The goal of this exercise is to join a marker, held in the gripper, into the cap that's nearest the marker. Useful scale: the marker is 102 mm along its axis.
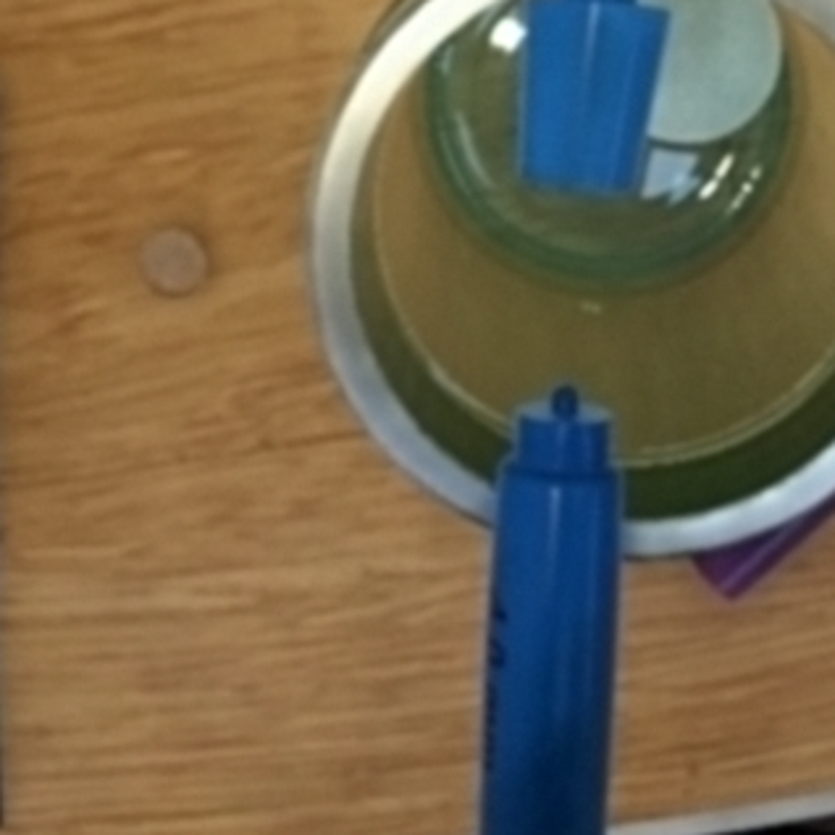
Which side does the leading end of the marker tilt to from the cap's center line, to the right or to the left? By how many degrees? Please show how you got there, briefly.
Leading end at (566, 383)
50 mm back along its center line: (546, 741)
If it were straight, that would be at (525, 727)
The difference has a component of 22.0 px to the right
At about 7.3 px/mm, that's 22.0 / 7.3 = 3.0 mm
Its rear end leans asin(3.0 / 50) = 3° that way, so its leading end points to the left
Answer: Left, 3°

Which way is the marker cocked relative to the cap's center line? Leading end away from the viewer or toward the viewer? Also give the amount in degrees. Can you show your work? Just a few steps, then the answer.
Leading end at (566, 383)
50 mm back along its center line: (546, 741)
If it were straight, that would be at (525, 727)
The difference has a component of 12.3 px toward the viewer
At about 3.55 px/mm, that's 12.3 / 3.55 = 3.5 mm
Its rear end leans asin(3.5 / 50) = 4° that way, so its leading end points away from the viewer
Answer: Away, 4°

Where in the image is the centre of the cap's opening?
(577, 182)

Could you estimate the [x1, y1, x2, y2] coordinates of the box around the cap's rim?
[524, 173, 629, 191]

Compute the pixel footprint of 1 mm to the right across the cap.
8.3

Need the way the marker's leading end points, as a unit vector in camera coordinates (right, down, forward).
[0.06, -0.99, -0.12]

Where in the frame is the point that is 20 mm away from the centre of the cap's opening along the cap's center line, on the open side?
(558, 342)

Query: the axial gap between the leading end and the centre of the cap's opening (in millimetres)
26.0 mm

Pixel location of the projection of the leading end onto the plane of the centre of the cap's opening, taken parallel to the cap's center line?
(590, 181)

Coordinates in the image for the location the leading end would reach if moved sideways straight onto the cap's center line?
(552, 388)
